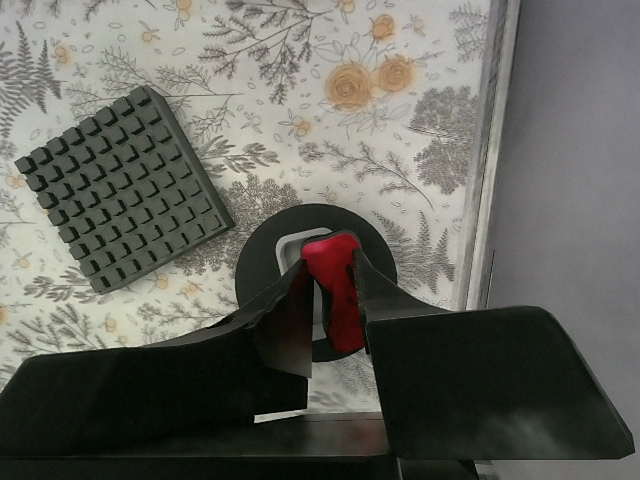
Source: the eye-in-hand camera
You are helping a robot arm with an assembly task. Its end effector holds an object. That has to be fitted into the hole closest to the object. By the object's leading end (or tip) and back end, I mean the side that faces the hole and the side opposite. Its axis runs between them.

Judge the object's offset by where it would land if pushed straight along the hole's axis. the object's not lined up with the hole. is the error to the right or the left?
to the right
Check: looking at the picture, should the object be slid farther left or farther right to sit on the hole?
Farther left
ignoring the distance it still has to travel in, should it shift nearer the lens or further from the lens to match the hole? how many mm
further from the lens, 5.7 mm
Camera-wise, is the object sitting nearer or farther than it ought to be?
nearer
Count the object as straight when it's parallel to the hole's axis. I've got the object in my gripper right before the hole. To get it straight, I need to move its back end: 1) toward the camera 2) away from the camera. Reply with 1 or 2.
1
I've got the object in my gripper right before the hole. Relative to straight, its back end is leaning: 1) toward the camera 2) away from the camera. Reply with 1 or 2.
2
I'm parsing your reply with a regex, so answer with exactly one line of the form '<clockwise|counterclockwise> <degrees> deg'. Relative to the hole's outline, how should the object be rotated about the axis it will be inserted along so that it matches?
clockwise 3 deg
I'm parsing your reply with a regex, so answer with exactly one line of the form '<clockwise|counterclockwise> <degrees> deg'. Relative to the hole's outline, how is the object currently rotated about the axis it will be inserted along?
counterclockwise 3 deg
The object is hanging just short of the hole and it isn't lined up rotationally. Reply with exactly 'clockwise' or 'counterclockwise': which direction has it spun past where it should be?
counterclockwise
